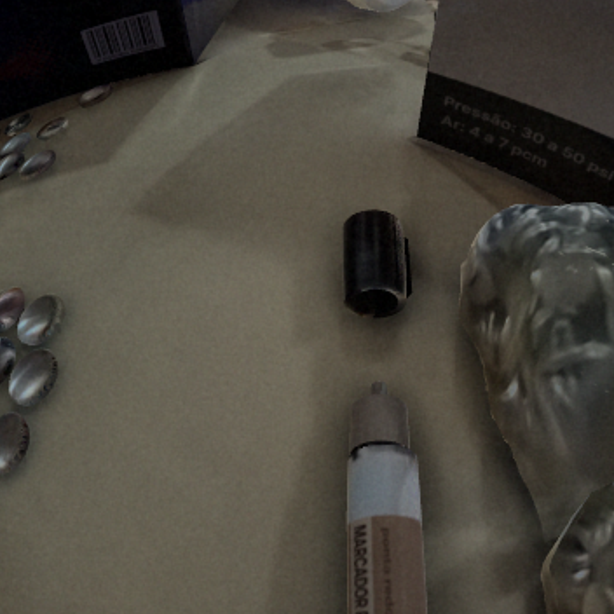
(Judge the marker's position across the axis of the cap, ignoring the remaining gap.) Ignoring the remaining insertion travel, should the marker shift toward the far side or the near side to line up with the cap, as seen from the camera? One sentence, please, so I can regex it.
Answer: It should shift toward the near side.
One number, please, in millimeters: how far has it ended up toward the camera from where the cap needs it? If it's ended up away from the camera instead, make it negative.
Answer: -2.7 mm
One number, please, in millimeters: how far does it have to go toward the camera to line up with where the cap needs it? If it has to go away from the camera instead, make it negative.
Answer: +2.7 mm
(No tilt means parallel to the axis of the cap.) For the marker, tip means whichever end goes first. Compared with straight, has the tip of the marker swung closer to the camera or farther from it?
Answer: farther
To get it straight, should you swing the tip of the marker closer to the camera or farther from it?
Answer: closer
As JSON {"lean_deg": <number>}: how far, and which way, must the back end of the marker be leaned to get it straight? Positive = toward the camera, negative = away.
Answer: {"lean_deg": -10.4}
